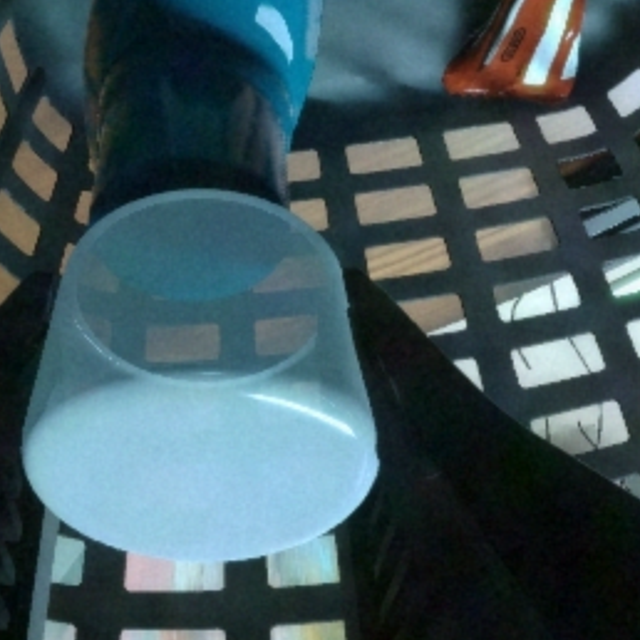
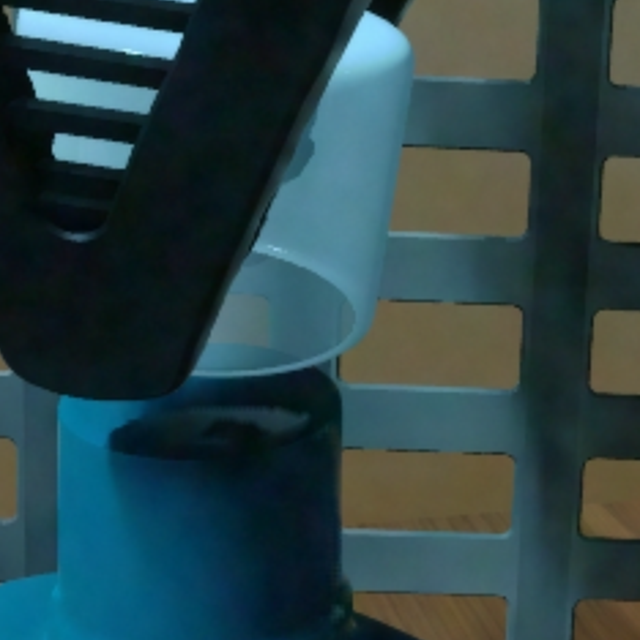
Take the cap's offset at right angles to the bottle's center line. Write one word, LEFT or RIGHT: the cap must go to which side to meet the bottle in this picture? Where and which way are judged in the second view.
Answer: RIGHT
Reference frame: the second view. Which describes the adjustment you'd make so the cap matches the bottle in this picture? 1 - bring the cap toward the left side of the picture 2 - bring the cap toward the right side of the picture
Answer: 2
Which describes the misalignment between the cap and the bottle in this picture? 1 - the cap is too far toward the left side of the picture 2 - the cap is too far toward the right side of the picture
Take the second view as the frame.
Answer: 1
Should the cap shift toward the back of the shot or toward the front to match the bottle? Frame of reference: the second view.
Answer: Toward the back
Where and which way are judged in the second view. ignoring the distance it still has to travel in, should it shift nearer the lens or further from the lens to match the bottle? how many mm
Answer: further from the lens, 1.7 mm
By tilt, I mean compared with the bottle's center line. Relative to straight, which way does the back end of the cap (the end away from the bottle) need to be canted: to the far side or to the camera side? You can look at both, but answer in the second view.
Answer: Far side
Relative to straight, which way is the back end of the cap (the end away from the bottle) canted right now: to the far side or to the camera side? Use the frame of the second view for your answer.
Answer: Camera side
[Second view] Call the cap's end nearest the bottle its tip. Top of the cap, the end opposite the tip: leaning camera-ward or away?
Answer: Camera-ward
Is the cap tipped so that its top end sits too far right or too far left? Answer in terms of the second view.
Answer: right
